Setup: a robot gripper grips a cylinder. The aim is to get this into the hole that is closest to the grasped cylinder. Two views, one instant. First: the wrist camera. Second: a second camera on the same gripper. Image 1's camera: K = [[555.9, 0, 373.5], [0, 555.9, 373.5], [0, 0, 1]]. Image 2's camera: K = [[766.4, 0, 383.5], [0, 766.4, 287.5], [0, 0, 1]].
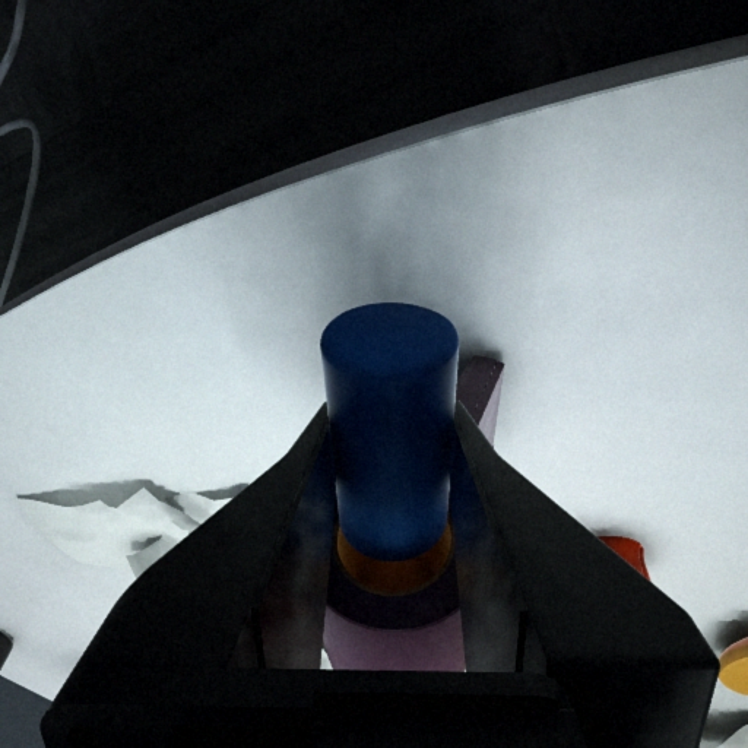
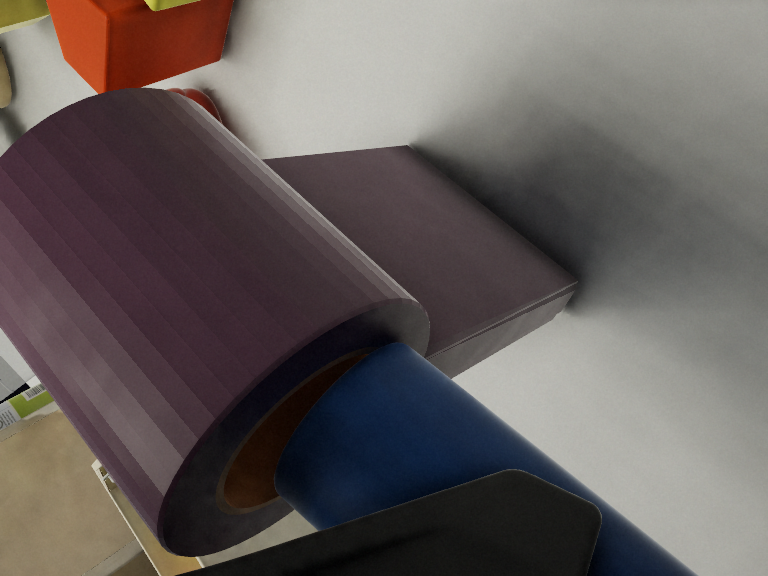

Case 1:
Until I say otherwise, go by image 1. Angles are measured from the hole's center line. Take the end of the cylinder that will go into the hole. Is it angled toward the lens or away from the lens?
Toward the lens

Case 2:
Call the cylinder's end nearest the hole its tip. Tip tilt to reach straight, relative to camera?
5° away from the camera.

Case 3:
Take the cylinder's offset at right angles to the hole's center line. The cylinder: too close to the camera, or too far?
Too far

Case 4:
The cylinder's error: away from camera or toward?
Away from the camera.

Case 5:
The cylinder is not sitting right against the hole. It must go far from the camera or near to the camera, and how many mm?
Near to the camera, by 5.5 mm.
